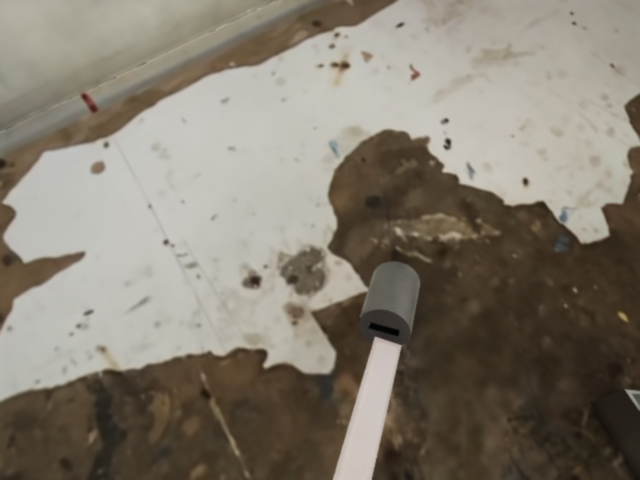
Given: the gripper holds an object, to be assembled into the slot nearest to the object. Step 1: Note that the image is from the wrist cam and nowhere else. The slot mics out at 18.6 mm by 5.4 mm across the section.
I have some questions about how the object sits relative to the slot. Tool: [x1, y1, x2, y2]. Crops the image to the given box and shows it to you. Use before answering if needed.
[320, 300, 470, 450]
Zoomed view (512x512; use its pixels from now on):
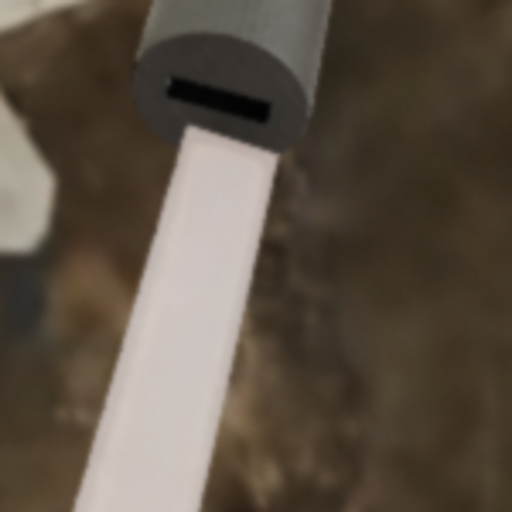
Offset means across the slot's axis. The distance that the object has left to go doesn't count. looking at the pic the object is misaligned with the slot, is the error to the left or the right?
to the right
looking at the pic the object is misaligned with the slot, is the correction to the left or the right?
to the left
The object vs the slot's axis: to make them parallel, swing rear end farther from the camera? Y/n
yes
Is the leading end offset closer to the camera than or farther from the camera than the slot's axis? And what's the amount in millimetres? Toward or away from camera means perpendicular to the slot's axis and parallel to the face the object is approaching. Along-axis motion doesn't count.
closer, 7.4 mm
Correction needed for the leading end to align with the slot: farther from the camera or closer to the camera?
farther
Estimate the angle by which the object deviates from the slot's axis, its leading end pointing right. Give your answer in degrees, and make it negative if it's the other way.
1
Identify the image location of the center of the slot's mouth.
[218, 100]
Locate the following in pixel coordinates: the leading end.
[231, 145]
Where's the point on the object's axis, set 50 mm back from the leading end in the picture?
[172, 372]
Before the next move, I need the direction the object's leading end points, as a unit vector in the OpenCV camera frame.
[0.28, -0.50, 0.82]
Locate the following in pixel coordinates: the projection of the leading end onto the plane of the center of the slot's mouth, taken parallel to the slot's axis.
[246, 76]
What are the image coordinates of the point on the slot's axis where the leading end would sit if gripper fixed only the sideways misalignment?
[201, 168]
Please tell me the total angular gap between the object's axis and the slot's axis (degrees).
4°
